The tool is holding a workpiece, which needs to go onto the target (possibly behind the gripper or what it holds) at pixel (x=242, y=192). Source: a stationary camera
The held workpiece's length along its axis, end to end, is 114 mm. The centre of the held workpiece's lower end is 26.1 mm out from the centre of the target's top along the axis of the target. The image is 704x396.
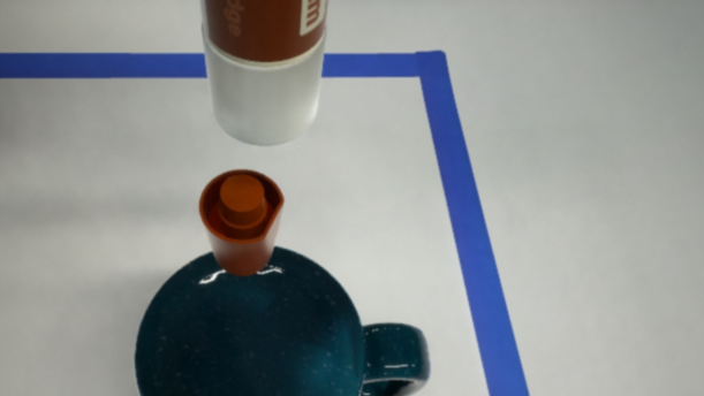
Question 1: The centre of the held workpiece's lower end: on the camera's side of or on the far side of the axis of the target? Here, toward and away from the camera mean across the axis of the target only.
far side

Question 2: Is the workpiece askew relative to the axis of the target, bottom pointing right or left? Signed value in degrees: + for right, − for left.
2

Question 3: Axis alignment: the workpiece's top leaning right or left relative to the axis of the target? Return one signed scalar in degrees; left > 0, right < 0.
2

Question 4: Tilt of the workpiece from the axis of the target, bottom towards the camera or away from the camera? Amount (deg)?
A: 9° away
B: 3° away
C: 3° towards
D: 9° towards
C

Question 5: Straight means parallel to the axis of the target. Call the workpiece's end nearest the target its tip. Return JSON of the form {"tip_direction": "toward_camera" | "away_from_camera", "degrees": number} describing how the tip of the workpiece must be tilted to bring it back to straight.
{"tip_direction": "away_from_camera", "degrees": 3}

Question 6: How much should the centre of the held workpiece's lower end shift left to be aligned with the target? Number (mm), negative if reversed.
4

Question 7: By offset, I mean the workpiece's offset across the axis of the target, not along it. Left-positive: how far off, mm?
-4 mm

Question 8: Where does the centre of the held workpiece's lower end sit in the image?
(264, 105)

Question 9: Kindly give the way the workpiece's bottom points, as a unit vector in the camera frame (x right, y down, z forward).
[-0.05, 0.48, 0.88]

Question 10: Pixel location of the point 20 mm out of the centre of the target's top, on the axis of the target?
(241, 133)

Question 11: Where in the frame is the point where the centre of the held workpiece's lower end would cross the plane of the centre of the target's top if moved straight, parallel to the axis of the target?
(260, 187)
